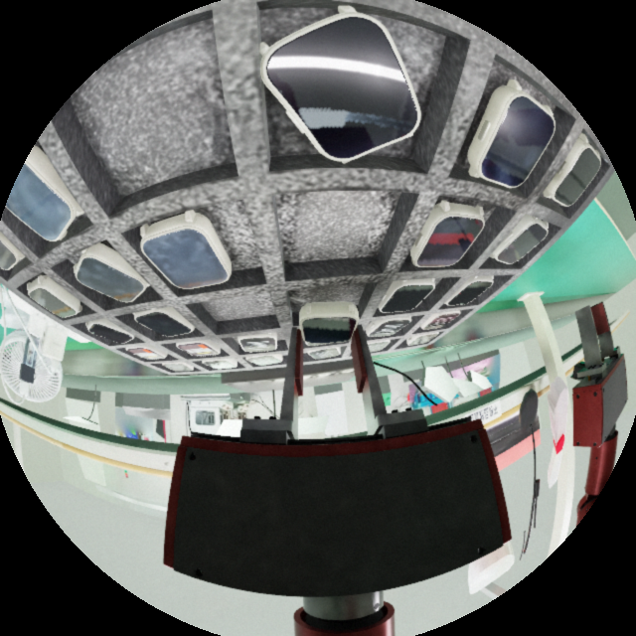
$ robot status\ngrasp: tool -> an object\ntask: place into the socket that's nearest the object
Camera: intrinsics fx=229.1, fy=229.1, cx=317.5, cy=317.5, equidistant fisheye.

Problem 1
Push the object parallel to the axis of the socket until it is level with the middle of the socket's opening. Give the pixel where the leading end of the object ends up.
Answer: (326, 307)
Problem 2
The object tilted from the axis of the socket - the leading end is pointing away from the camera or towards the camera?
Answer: away
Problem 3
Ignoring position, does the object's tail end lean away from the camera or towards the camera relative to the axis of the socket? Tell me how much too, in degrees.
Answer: 3 deg towards
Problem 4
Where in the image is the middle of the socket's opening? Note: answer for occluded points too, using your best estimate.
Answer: (329, 307)
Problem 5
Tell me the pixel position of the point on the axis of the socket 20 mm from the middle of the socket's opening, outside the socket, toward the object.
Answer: (334, 332)
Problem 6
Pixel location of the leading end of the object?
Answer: (327, 315)
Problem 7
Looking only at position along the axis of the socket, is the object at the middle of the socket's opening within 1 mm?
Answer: no
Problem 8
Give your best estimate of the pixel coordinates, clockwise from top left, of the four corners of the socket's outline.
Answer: (285, 290), (378, 281), (360, 318), (292, 326)
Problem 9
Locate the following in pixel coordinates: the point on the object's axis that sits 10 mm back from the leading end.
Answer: (328, 328)
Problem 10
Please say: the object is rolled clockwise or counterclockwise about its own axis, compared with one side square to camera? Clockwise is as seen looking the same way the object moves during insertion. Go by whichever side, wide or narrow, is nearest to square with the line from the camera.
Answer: clockwise
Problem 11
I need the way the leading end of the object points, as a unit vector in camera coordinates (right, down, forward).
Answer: [-0.03, -0.90, 0.44]
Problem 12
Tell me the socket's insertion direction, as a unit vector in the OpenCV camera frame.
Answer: [-0.13, -0.91, 0.40]
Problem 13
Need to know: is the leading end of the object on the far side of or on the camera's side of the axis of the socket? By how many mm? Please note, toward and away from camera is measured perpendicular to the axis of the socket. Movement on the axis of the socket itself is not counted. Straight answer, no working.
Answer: 0.9 mm to the camera's side
